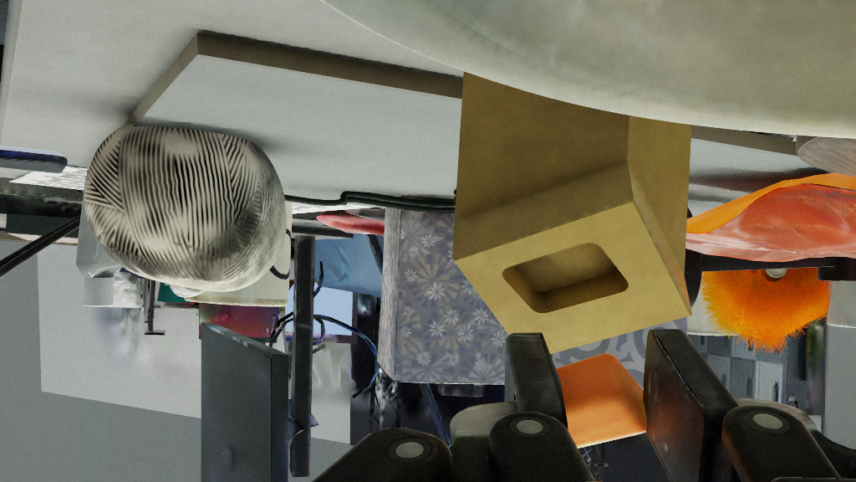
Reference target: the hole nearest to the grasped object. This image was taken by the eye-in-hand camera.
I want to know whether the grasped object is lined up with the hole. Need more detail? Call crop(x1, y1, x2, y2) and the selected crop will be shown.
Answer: crop(380, 170, 660, 450)
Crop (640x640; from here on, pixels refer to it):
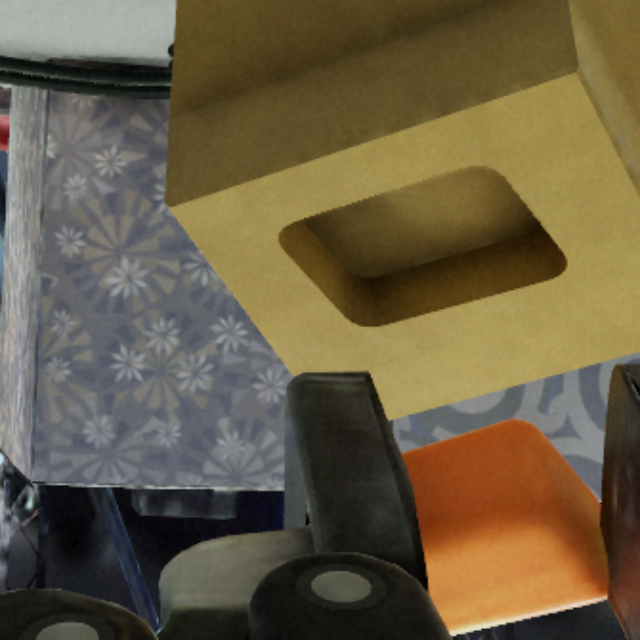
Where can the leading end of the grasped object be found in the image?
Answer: x=463, y=482
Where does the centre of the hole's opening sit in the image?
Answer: x=422, y=251
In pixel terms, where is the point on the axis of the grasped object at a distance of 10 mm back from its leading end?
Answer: x=472, y=570
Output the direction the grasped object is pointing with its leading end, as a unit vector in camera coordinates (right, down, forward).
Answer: [0.06, -0.67, 0.74]
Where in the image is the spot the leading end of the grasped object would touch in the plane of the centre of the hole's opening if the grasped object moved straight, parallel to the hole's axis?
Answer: x=443, y=249
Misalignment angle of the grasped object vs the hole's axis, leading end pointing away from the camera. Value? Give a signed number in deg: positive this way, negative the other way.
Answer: 3
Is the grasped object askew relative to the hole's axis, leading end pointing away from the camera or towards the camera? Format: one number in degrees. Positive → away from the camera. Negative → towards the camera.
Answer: 3
